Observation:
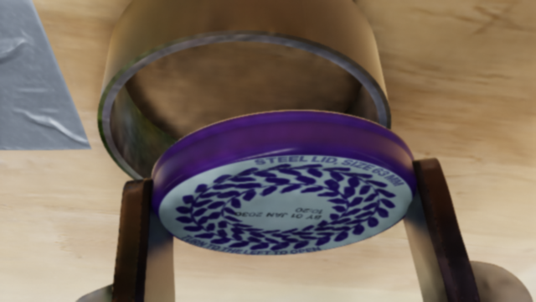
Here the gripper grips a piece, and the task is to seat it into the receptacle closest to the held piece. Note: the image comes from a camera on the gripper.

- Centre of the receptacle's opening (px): (246, 142)
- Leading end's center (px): (283, 182)
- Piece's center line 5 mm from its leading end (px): (284, 200)
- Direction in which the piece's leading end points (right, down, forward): [-0.05, -0.87, 0.50]
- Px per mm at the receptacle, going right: 3.5
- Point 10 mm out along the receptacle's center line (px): (246, 171)
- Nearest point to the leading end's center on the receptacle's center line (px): (246, 194)
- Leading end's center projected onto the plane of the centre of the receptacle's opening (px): (280, 129)
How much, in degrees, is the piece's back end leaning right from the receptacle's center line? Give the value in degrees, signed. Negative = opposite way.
2
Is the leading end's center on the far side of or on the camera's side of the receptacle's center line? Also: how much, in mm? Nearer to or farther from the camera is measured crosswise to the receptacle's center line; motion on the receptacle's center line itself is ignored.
Camera's side, 5.6 mm
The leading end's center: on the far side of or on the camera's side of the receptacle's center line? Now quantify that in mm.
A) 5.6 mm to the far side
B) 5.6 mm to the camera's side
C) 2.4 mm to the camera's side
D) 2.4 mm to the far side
B
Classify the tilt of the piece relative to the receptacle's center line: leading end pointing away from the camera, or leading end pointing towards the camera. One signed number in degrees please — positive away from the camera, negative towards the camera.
-5
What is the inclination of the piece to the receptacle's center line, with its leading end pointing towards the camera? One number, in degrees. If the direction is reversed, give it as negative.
5
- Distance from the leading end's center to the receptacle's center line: 11.3 mm
